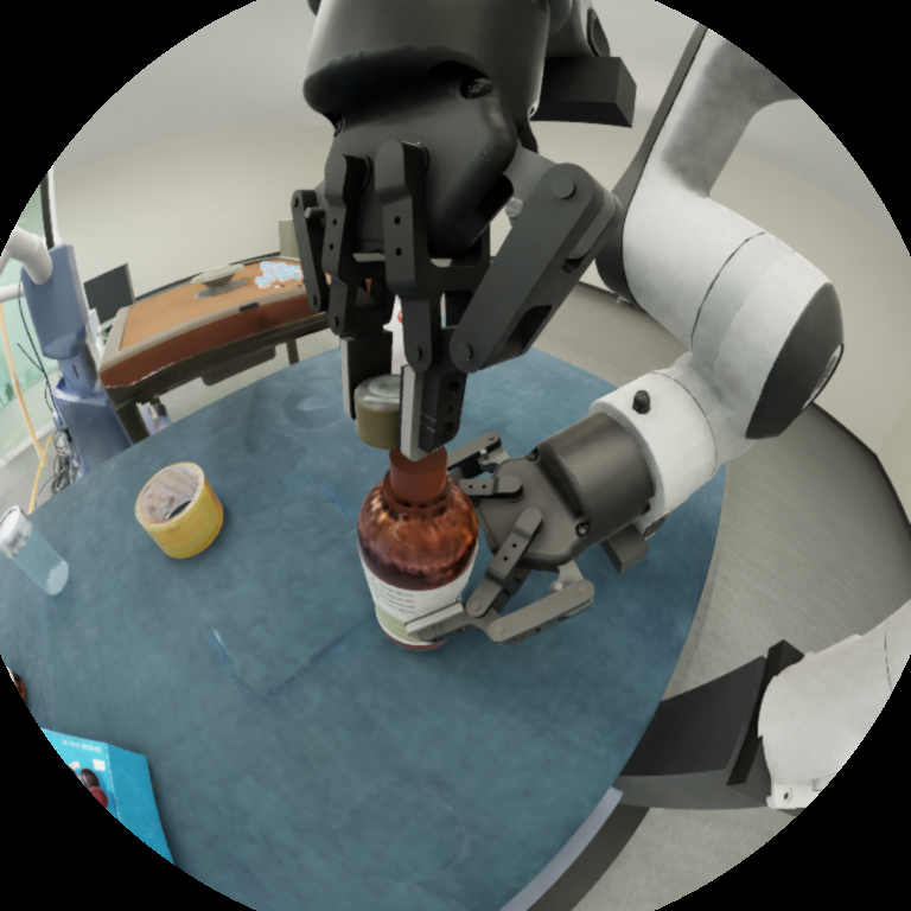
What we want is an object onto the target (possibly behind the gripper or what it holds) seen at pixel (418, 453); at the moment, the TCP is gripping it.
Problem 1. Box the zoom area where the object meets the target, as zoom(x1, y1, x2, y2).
zoom(300, 350, 480, 530)
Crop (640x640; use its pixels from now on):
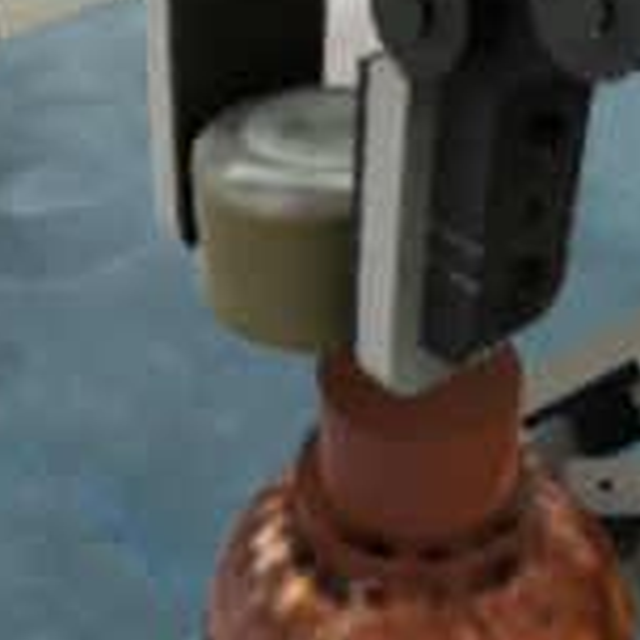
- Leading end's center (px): (328, 272)
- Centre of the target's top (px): (419, 369)
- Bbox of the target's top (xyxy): [317, 304, 523, 443]
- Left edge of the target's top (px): (315, 370)
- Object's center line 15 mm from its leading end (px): (323, 163)
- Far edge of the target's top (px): (416, 303)
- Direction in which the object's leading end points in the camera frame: [-0.07, 0.76, 0.65]
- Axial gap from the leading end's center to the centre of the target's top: 10.2 mm
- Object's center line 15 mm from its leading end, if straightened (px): (325, 165)
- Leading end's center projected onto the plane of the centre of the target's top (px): (330, 337)

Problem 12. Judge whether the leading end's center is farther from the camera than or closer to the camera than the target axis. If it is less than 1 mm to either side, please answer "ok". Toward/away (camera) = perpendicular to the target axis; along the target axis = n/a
Farther

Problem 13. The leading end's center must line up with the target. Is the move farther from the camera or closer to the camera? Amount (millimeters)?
Closer, 6.0 mm

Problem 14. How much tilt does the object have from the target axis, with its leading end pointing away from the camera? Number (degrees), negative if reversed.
-2

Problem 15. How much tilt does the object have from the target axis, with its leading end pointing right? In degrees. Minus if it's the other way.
1
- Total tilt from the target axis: 2°
